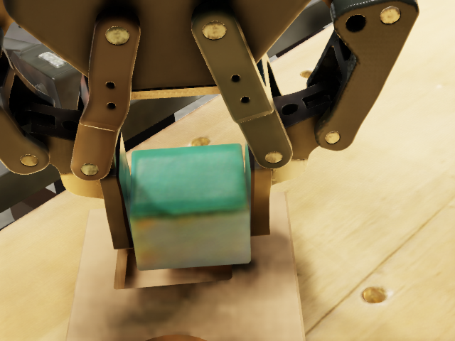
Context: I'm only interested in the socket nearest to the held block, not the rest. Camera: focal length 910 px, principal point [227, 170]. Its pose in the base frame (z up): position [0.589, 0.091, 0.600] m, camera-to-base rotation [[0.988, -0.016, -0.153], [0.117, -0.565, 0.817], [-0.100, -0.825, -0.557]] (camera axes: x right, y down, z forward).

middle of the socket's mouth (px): [173, 249]
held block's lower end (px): [192, 232]
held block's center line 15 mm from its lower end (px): [189, 201]
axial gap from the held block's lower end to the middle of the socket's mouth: 4.6 mm
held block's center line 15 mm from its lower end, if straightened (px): [187, 199]
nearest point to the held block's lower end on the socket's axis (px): [172, 239]
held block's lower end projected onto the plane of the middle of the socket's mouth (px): [194, 242]
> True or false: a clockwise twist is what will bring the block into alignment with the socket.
True
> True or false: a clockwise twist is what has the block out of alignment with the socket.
False
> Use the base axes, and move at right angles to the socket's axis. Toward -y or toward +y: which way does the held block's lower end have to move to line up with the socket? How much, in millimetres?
-y, 3.9 mm
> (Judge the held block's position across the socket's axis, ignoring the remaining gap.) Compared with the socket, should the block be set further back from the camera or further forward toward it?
Further forward
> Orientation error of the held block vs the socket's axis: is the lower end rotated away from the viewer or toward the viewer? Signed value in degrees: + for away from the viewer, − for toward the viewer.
5
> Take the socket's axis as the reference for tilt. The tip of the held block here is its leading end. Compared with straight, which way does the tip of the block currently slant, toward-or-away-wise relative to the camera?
Away from the camera
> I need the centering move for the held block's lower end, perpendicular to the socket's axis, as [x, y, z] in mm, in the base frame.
[-7.0, -3.9, 0.0]
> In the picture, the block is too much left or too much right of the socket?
Too much right
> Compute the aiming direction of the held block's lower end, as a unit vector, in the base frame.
[-0.07, 0.08, -0.99]
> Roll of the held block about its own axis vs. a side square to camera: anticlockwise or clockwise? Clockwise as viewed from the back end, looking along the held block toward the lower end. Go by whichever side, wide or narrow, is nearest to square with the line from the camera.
clockwise
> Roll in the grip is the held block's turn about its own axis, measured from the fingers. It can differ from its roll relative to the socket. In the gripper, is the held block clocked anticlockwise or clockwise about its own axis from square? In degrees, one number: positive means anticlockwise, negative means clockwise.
0
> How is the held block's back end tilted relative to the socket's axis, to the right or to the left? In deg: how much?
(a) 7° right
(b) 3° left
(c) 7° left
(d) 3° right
d
